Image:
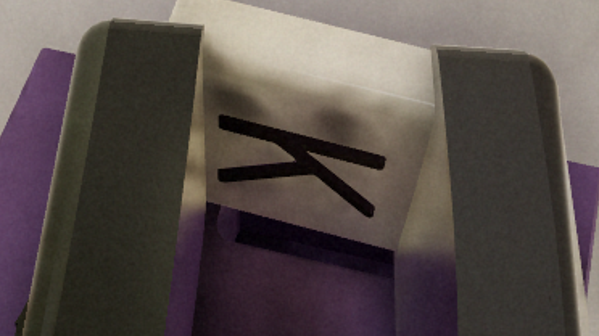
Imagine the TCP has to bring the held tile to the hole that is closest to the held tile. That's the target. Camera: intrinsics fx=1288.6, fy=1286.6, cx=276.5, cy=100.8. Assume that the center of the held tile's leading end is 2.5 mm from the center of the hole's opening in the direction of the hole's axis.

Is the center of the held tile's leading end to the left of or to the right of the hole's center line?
left
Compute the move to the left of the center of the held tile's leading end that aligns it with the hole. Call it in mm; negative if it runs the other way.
-5.4
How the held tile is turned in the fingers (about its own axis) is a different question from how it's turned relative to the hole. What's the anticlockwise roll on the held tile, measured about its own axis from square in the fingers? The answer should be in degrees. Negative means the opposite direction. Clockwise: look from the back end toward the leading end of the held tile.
-13
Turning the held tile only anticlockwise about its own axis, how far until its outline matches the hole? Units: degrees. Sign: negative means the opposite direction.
1
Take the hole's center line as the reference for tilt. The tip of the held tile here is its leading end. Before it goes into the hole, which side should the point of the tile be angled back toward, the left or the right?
It should be angled back toward the right.
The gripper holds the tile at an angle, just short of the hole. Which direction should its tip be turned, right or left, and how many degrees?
Right, 2 degrees
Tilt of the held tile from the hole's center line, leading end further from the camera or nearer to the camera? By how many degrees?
further, 3 degrees
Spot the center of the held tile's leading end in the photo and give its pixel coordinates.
[297, 201]
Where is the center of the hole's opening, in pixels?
[367, 226]
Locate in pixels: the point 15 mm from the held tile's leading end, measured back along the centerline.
[310, 89]
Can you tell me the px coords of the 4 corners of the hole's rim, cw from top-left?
[238, 153], [522, 217], [507, 305], [211, 236]
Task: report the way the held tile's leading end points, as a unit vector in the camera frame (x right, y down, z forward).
[-0.04, 0.54, 0.84]
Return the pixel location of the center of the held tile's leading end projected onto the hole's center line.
[370, 209]
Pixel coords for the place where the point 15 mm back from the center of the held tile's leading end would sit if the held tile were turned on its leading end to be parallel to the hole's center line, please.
[305, 77]
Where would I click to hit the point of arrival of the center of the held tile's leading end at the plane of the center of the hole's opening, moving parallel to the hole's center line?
[296, 218]
